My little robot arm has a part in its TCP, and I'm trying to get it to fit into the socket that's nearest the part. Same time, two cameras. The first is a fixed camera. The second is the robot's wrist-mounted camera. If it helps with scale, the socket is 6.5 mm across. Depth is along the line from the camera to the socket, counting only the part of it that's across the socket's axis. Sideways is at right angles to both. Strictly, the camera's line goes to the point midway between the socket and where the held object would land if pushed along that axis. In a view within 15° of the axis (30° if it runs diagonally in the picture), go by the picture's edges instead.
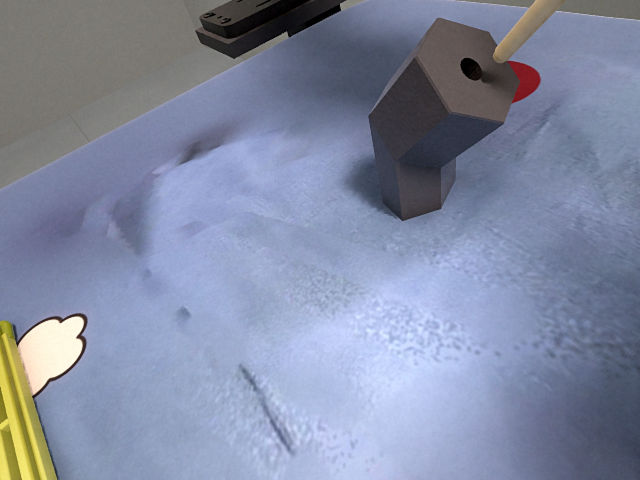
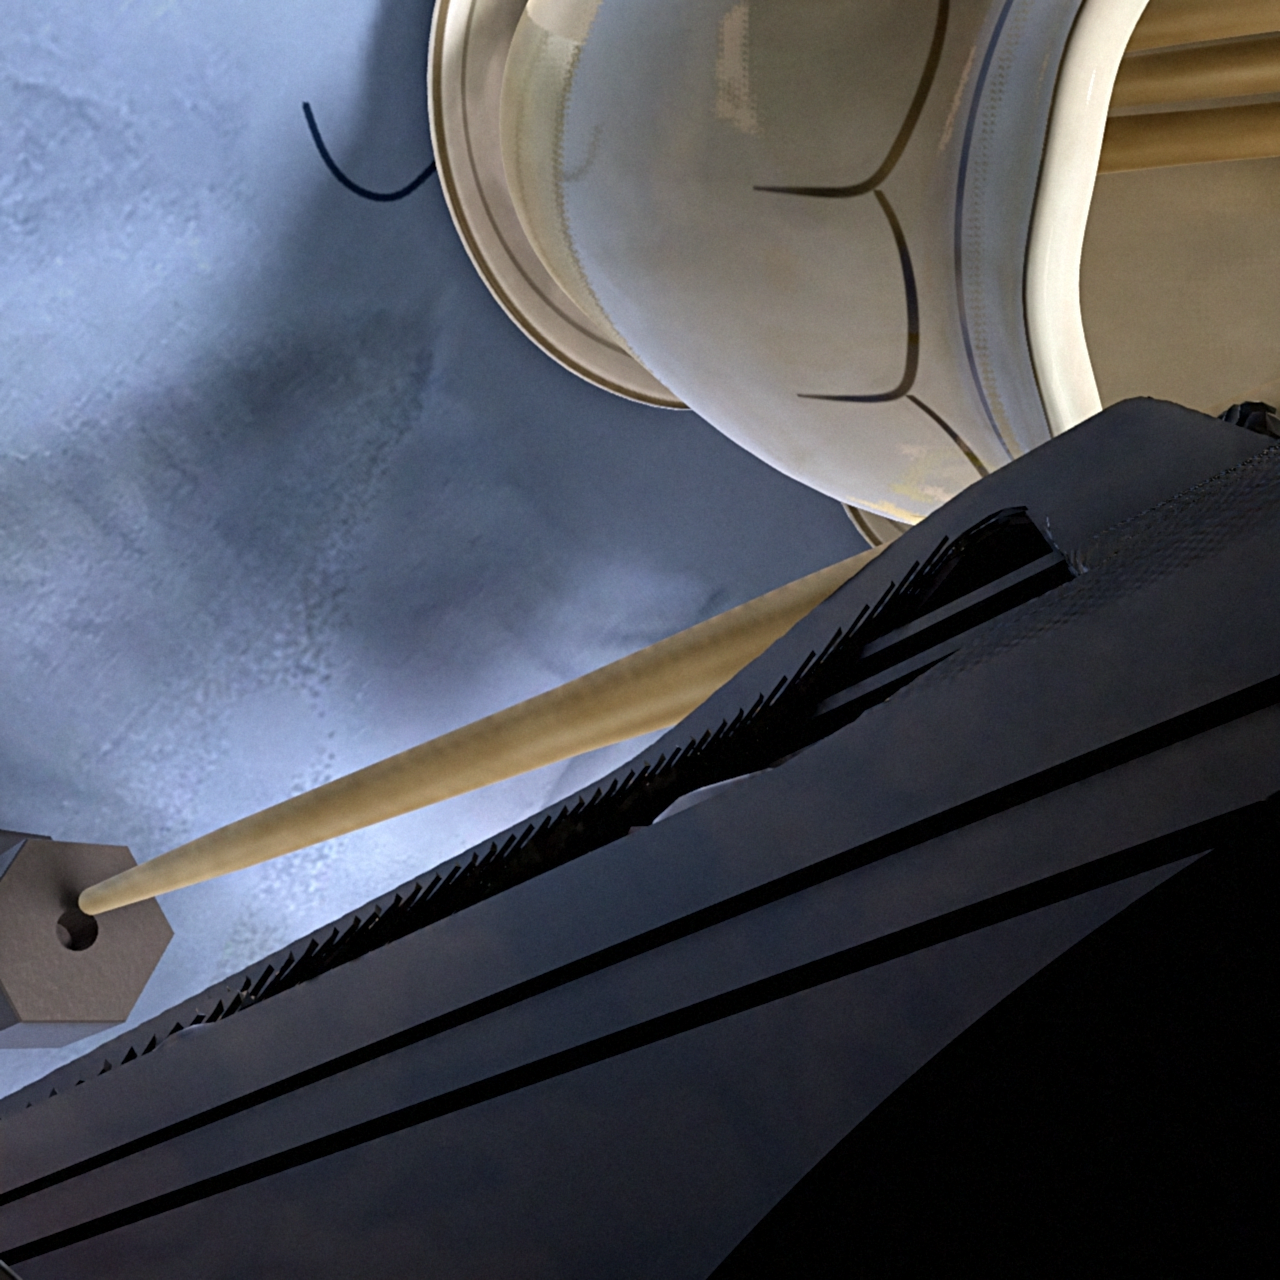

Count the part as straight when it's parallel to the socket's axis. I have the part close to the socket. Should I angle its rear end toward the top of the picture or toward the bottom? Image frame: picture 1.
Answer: Bottom

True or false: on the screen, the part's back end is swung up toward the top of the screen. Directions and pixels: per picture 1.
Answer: True

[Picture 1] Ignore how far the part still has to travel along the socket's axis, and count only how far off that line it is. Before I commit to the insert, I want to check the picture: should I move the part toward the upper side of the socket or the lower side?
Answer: Move it toward the upper side in the picture.

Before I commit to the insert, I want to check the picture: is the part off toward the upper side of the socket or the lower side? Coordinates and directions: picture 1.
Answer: It's off toward the lower side in the picture.

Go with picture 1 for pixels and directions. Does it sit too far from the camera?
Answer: Yes.

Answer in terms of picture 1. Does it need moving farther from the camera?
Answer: No.
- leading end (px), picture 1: (498,58)
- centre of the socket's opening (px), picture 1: (471,69)
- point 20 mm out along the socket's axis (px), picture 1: (541,0)
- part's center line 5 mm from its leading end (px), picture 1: (513,41)
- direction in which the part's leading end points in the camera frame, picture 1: [-0.27, 0.33, 0.91]
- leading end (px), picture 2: (88,902)
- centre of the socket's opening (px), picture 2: (77,929)
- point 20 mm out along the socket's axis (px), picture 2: (134,900)
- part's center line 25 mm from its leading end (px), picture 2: (154,877)
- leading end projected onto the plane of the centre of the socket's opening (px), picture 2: (73,910)
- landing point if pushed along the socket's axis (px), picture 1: (481,74)
